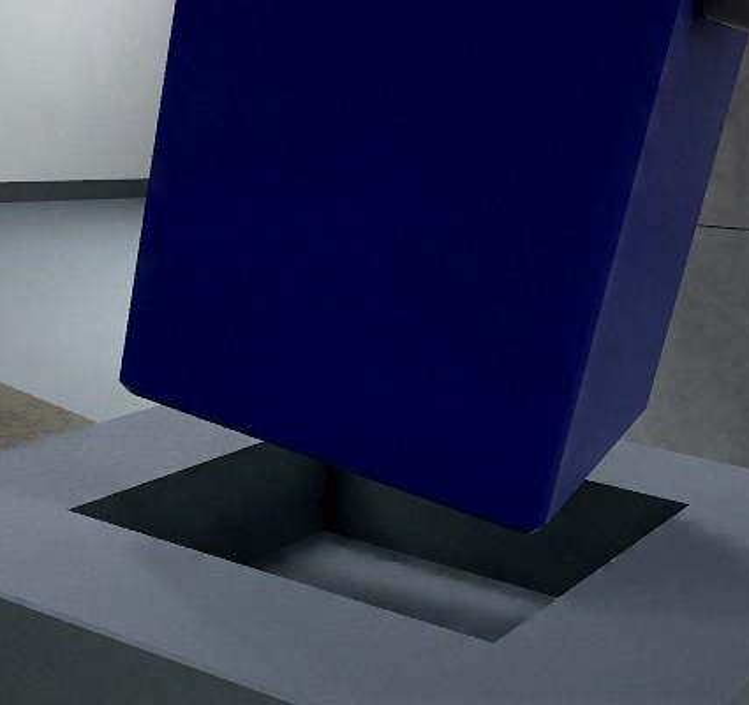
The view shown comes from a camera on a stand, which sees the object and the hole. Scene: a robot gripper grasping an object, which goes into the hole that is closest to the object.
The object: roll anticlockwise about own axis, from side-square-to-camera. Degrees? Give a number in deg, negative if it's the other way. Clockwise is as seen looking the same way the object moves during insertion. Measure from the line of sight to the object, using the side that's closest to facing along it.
-18

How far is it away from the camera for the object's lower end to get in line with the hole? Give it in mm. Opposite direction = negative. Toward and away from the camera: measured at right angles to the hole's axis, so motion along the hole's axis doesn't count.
0

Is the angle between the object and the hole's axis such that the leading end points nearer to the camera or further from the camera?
Further

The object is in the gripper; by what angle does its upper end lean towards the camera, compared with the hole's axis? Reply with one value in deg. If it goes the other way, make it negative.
6

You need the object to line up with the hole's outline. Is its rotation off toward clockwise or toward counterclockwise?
It's off toward counterclockwise.

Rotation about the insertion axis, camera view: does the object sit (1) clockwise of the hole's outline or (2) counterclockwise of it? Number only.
2
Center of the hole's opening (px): [394, 507]
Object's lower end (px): [401, 401]
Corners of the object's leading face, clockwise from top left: [111, 389], [306, 302], [647, 412], [536, 542]
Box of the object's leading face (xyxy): [111, 302, 647, 542]
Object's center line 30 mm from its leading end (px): [460, 126]
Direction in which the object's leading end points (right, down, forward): [-0.19, 0.93, 0.32]
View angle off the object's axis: 70°
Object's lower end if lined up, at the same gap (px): [402, 403]
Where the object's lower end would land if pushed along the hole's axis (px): [392, 506]
